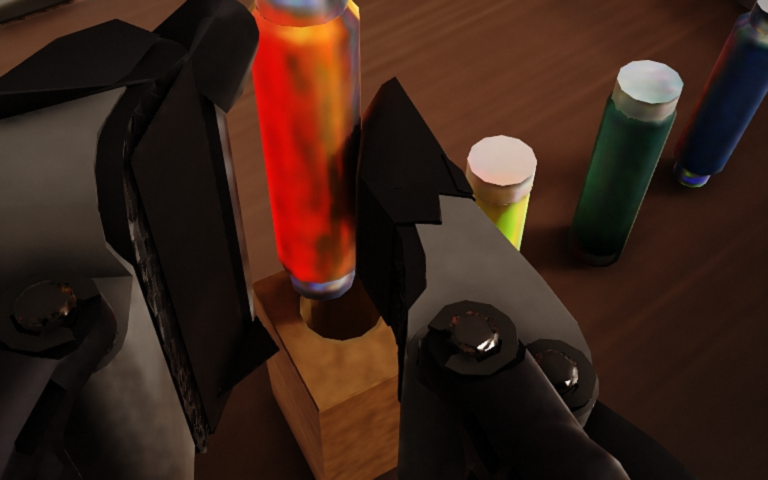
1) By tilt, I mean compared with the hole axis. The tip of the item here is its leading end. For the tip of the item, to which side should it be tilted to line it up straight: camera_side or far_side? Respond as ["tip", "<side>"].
["tip", "far_side"]

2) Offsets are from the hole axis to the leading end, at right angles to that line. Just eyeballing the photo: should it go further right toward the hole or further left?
It should go further right.

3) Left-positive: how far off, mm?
3.3 mm

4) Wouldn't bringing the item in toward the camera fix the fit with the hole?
Yes

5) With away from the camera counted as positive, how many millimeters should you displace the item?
-2.8 mm

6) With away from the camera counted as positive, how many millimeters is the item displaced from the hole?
2.8 mm
